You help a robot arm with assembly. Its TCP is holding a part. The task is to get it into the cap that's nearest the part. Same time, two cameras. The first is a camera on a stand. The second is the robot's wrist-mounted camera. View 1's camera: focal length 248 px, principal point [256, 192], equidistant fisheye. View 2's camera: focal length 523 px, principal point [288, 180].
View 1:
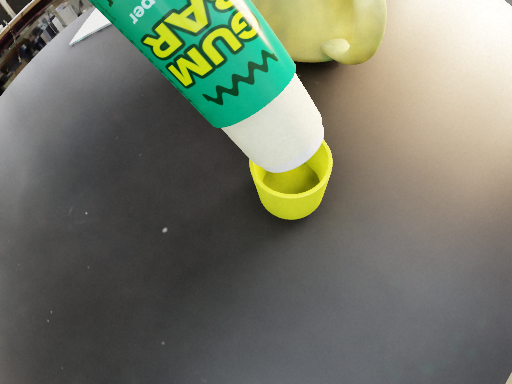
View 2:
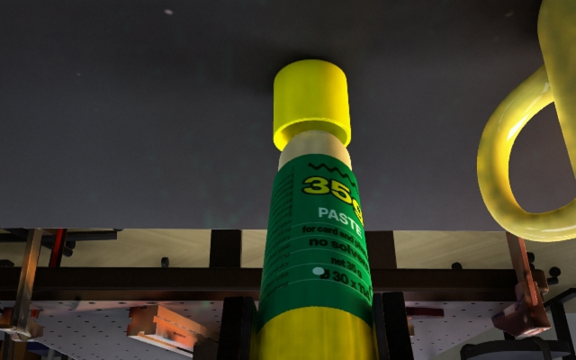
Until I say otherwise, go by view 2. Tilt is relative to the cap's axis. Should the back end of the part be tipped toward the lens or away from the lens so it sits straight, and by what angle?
Away from the lens, 32.1°
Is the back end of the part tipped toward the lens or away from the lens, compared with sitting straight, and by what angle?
Toward the lens, 32.1°
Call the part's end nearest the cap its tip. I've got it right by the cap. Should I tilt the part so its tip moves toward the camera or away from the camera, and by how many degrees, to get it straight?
Tip toward the camera, 32.1°
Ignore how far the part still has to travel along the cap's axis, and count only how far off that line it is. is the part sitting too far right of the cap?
yes
